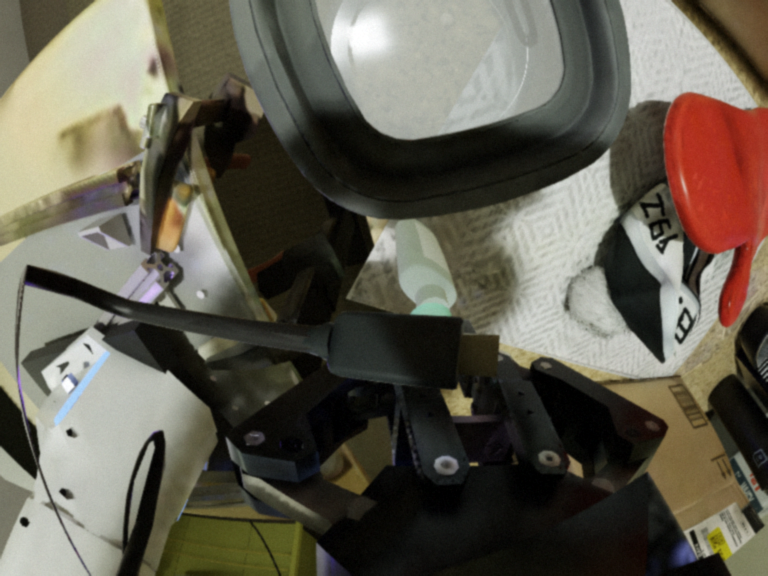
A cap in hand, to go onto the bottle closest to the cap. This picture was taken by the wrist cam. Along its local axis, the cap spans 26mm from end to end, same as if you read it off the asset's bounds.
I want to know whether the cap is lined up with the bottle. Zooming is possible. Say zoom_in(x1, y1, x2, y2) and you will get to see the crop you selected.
zoom_in(390, 270, 490, 370)
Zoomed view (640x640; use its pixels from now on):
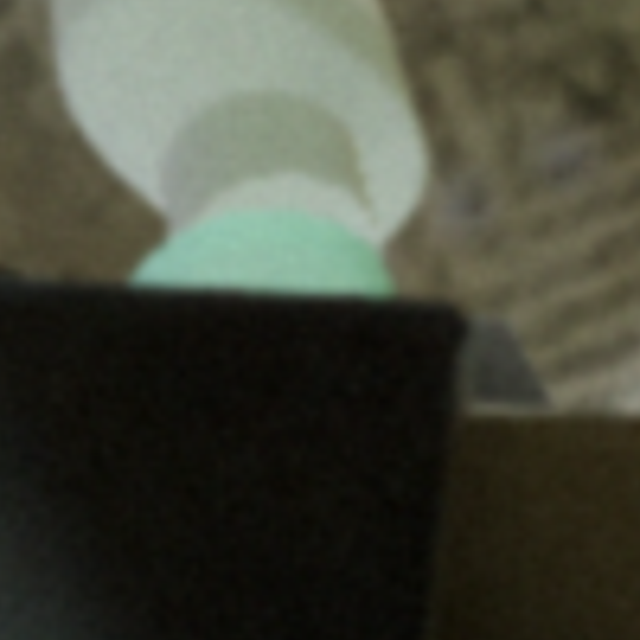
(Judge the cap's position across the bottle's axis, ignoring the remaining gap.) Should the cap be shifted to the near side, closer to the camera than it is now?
No
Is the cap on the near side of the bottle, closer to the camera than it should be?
Yes
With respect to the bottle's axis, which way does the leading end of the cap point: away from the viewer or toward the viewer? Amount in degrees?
Toward, 3°
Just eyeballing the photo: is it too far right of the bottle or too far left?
It's too far left.
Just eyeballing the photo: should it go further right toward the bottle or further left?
It should go further right.
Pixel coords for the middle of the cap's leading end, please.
(256, 319)
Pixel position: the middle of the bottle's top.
(278, 262)
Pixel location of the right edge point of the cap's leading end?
(395, 291)
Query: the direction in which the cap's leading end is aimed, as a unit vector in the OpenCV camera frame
[-0.01, -0.57, 0.82]
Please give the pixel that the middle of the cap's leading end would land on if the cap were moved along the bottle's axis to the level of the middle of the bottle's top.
(242, 248)
